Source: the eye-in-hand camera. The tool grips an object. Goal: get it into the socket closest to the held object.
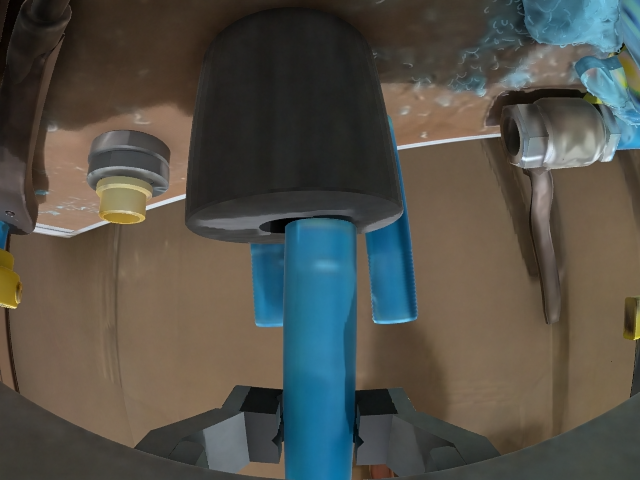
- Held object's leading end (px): x=321, y=226
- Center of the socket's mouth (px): x=294, y=226
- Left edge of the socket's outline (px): x=259, y=228
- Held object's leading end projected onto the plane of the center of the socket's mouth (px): x=320, y=222
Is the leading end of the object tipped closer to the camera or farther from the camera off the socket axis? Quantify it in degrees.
1° farther
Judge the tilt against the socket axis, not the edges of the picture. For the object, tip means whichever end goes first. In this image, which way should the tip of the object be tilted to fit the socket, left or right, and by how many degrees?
Left, 5 degrees
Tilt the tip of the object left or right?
Left
